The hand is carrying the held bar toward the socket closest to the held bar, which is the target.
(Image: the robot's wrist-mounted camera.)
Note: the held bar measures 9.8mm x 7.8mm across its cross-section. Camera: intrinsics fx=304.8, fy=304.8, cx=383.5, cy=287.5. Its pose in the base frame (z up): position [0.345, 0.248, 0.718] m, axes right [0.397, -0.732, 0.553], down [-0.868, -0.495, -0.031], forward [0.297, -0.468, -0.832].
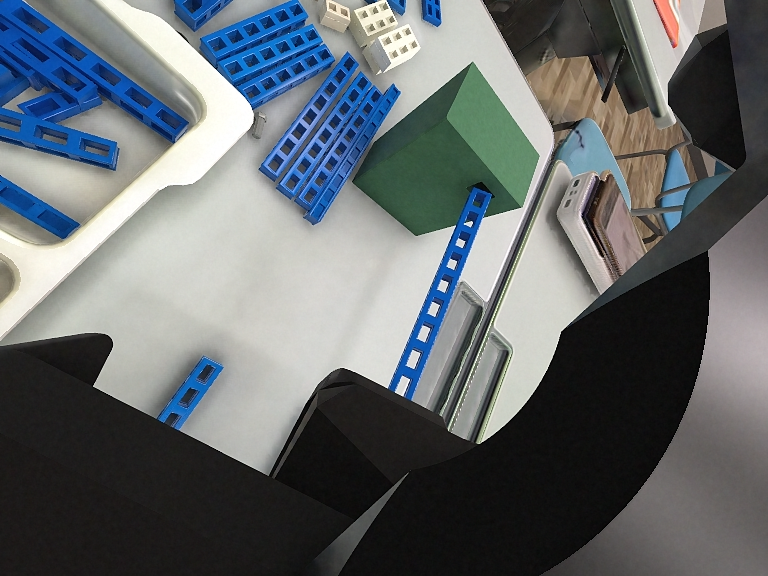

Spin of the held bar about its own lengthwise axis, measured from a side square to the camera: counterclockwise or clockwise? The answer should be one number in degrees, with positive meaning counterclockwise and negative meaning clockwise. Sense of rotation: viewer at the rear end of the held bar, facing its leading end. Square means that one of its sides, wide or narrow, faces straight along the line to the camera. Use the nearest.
-6
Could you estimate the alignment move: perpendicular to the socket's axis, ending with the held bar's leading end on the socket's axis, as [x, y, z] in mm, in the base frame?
[0.0, -1.5, -2.3]
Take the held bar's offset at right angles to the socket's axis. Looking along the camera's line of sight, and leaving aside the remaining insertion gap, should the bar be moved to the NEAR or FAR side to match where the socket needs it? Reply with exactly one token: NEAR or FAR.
FAR
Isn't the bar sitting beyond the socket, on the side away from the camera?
No
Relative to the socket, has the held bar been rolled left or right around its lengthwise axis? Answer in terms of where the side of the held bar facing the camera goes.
Left
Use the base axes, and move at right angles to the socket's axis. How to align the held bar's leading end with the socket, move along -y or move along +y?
-y
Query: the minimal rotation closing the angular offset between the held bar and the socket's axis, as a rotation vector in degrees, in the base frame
[0, 0, 0]
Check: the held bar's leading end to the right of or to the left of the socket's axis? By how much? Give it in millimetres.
0.3 mm right
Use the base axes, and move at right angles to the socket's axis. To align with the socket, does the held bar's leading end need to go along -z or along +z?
-z
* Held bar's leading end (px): (480, 194)
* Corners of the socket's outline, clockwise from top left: (465, 187), (481, 181), (495, 197), (479, 202)
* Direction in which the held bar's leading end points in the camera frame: [0.41, -0.86, 0.29]
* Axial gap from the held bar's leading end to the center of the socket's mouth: 3.7 mm
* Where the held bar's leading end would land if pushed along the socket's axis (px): (482, 189)
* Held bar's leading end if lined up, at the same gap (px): (478, 198)
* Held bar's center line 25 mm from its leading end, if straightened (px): (464, 236)
